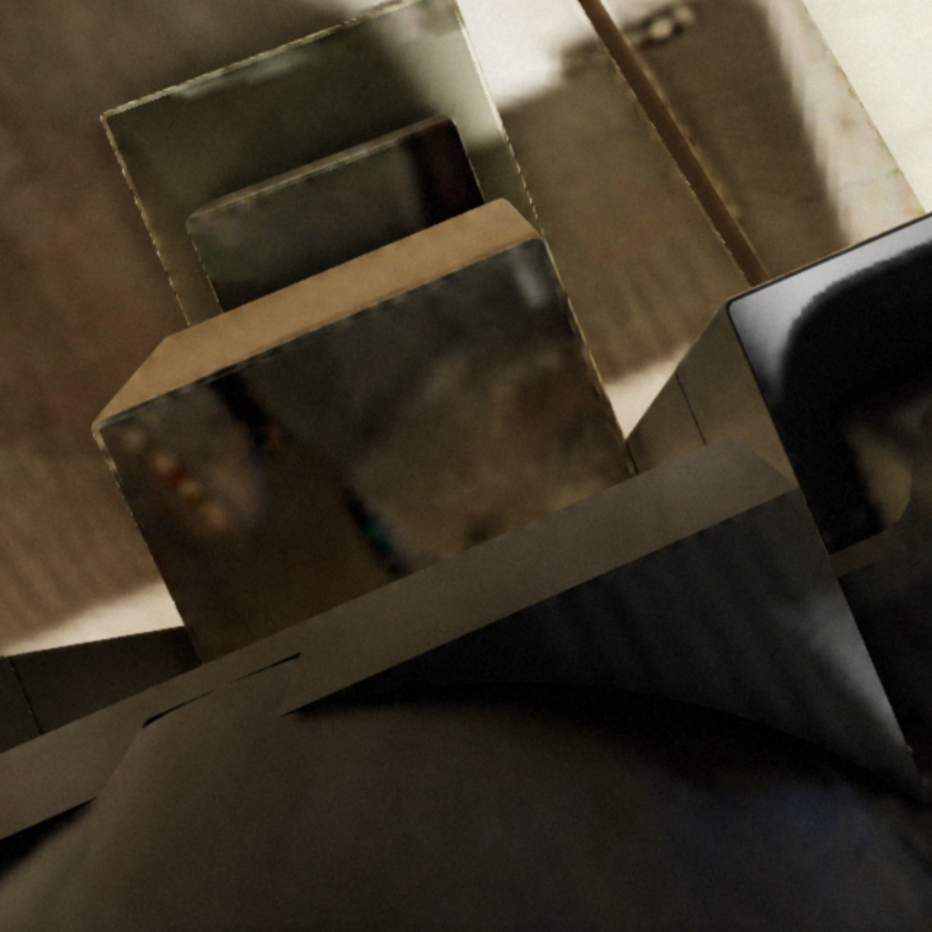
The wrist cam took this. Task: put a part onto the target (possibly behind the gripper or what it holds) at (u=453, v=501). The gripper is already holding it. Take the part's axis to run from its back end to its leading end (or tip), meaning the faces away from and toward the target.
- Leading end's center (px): [444, 518]
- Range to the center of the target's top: 17.6 cm
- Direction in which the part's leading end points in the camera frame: [-0.11, -0.10, 0.99]
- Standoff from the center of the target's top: 11.3 mm
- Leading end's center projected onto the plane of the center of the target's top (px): [439, 487]
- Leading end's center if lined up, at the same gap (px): [458, 532]
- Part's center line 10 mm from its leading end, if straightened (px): [448, 548]
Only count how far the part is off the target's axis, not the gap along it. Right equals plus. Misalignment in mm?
-1.7 mm
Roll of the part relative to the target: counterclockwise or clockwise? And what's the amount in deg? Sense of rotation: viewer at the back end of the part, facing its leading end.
Counterclockwise, 1°
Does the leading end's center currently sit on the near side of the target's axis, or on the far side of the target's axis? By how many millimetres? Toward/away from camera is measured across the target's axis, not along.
Near side, 2.5 mm
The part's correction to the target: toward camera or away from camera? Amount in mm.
Away from camera, 2.5 mm.
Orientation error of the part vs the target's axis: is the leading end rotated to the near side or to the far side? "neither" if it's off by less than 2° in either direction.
neither
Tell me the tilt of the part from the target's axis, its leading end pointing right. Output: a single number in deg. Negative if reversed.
0
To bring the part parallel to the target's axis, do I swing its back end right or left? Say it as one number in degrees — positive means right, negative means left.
0
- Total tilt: 1°
